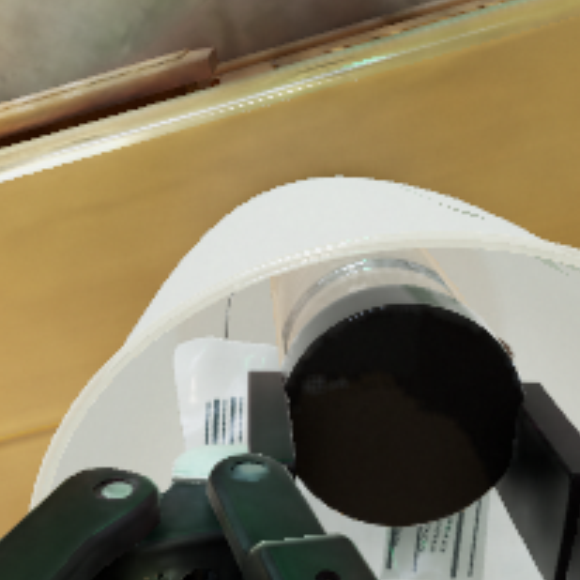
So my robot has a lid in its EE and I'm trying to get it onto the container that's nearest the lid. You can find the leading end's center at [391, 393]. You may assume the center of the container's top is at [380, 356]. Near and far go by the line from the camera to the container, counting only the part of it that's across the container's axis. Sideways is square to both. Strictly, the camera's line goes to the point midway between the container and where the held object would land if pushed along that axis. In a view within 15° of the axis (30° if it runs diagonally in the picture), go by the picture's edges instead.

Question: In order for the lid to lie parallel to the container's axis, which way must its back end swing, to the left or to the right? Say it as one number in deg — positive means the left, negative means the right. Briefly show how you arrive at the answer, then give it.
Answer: Leading end at [391, 393]
10 mm back along its center line: [400, 415]
If it were straight, that would be at [401, 416]
The difference has a component of 0.2 px to the left
At about 5.49 px/mm, that's 0.2 / 5.49 = 0.0 mm
Its back end leans asin(0.0 / 10) = 0° that way
=> 0
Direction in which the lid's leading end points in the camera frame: [0.02, -0.28, 0.96]
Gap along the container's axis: 16.7 mm
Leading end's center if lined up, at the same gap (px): [393, 390]
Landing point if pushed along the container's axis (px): [378, 359]
